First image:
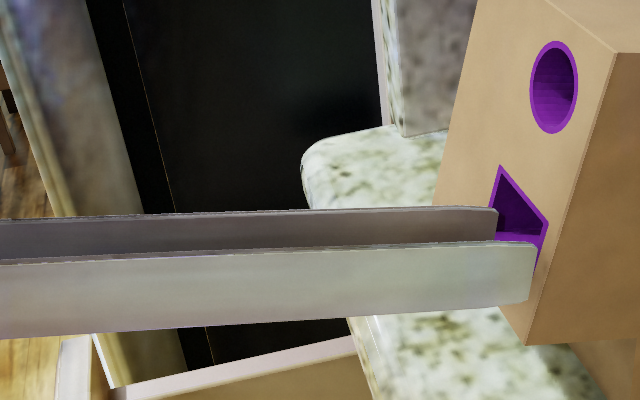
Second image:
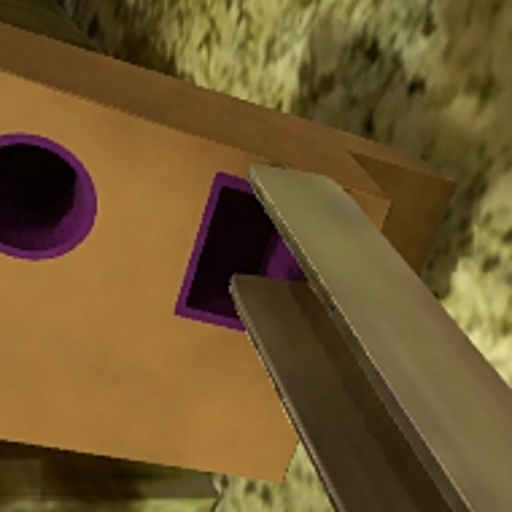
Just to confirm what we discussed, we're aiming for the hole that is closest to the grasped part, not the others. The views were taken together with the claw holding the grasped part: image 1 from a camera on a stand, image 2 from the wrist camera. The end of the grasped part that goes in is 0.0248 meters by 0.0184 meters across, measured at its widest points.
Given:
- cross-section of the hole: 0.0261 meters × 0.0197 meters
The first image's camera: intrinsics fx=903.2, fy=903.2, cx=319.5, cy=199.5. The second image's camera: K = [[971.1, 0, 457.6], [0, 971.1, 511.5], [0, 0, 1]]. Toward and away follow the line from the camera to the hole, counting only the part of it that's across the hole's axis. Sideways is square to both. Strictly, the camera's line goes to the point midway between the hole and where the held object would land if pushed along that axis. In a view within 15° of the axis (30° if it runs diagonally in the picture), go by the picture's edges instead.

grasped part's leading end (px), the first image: (510, 253)
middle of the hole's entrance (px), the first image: (512, 227)
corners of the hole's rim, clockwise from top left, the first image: (501, 172), (543, 223), (524, 285), (485, 231)
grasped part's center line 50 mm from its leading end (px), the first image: (330, 261)
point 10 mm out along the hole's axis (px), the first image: (479, 228)
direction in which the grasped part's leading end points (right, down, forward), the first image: [0.96, -0.03, 0.28]
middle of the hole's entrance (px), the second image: (250, 260)
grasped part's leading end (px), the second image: (278, 231)
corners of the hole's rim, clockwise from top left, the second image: (221, 184), (316, 214), (275, 328), (184, 306)
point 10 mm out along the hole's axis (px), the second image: (260, 280)
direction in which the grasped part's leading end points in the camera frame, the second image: [-0.37, -0.58, 0.73]
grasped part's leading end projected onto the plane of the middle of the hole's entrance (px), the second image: (273, 223)
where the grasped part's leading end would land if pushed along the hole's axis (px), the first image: (524, 252)
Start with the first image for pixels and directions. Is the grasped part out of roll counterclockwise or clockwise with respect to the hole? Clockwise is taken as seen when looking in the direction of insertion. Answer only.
counterclockwise
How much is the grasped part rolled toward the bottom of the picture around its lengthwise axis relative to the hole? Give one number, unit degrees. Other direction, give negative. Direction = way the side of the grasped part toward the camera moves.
-8.5
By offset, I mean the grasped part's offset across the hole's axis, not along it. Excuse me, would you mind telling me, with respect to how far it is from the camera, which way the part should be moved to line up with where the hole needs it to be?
Farther from the camera
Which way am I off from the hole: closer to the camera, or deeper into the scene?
Closer to the camera.
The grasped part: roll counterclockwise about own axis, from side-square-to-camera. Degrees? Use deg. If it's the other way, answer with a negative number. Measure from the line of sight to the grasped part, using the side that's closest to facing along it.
-27.6
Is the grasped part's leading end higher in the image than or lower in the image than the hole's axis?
lower
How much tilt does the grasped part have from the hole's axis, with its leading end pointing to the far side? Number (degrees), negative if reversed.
0.2
